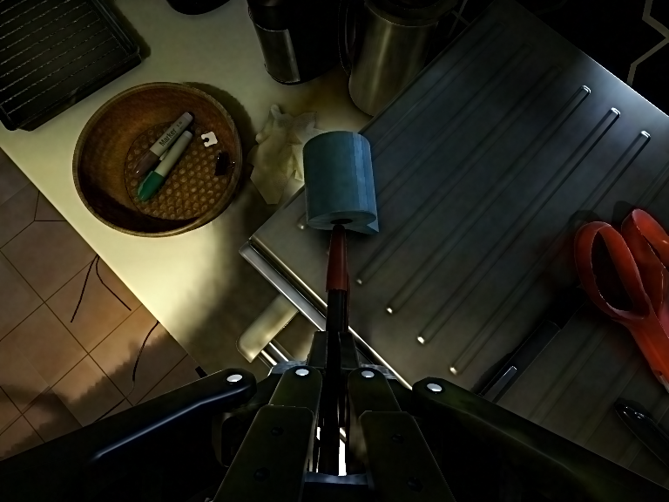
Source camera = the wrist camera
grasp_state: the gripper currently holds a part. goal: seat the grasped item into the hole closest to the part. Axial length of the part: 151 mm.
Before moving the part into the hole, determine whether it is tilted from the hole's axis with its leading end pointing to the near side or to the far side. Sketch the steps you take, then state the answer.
If it were straight, the part would be seen about 76° from end-on
It's seen about 63° from end-on
Its back end leans 76 - 63 = 13° to the near side, so its leading end points to the far side
Answer: Far side
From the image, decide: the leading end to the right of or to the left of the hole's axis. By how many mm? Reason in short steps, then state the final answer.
Leading end at (338, 227), hole at (341, 221)
Gap along the axis ≈ 2.3 mm
Pushed straight in, it lands at (338, 223)
Its miss has a component of 3.4 px left
Scale that way ≈ 1.78 px/mm
Offset = 3.4 / 1.78 = 1.9 mm
Answer: Left, 1.9 mm
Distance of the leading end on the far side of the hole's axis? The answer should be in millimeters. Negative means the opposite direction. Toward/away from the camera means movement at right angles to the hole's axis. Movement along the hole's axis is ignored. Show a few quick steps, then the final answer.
Leading end at (338, 227), hole at (341, 221)
Gap along the axis ≈ 2.3 mm
Pushed straight in, it lands at (338, 223)
Its miss has a component of 1.0 px to the far side
Scale that way ≈ 0.46 px/mm
Offset = 1.0 / 0.46 = 2.2 mm
Answer: 2.2
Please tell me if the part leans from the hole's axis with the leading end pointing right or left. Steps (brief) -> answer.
Leading end at (338, 227)
50 mm back along its center line: (334, 317)
If it were straight, that would be at (346, 317)
The difference has a component of 10.6 px left
At about 1.95 px/mm, that's 10.6 / 1.95 = 5.4 mm
Its back end leans asin(5.4 / 50) = 6° that way, so its leading end points right
Answer: Right
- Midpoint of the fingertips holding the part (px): (333, 352)
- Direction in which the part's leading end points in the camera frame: [0.05, -0.92, 0.38]
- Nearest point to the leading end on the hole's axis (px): (342, 225)
